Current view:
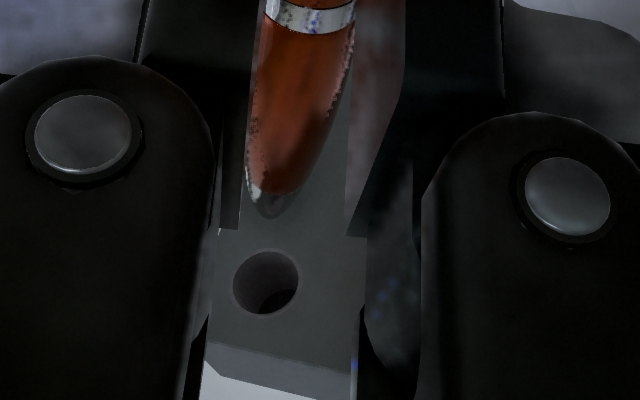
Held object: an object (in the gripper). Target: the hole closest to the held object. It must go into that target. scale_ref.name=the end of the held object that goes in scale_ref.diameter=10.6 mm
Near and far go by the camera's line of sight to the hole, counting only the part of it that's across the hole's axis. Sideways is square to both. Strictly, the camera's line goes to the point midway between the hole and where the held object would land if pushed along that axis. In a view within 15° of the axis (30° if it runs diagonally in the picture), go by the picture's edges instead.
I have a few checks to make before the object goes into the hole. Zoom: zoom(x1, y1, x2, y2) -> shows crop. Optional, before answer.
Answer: zoom(30, 50, 380, 400)
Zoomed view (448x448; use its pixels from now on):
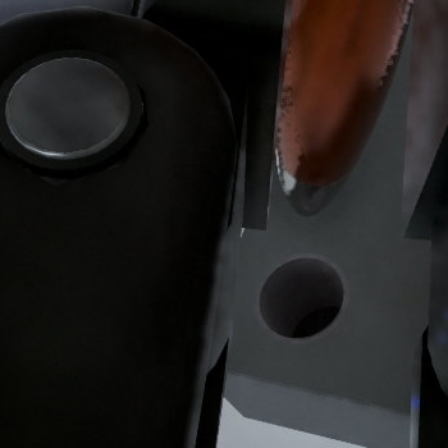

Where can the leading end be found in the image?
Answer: [306, 205]

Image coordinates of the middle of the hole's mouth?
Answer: [301, 297]

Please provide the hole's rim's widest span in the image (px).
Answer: 88 px

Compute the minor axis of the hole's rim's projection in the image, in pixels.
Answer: 76 px

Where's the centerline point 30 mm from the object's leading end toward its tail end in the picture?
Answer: [331, 78]

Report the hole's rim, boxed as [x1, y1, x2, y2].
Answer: [259, 258, 343, 338]

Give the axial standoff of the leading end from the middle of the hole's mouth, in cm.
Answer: 0.86 cm

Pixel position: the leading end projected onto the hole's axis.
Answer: [285, 270]

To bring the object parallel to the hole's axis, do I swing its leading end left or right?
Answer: right

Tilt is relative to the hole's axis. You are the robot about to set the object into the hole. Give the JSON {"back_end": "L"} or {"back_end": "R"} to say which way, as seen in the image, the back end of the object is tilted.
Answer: {"back_end": "R"}

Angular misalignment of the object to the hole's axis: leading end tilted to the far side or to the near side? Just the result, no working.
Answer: far side

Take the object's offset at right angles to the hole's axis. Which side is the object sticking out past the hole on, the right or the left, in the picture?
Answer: right

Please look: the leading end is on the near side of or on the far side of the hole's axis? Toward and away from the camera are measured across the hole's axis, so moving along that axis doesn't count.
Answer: far side

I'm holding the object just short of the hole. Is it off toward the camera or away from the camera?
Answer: It's off away from the camera.
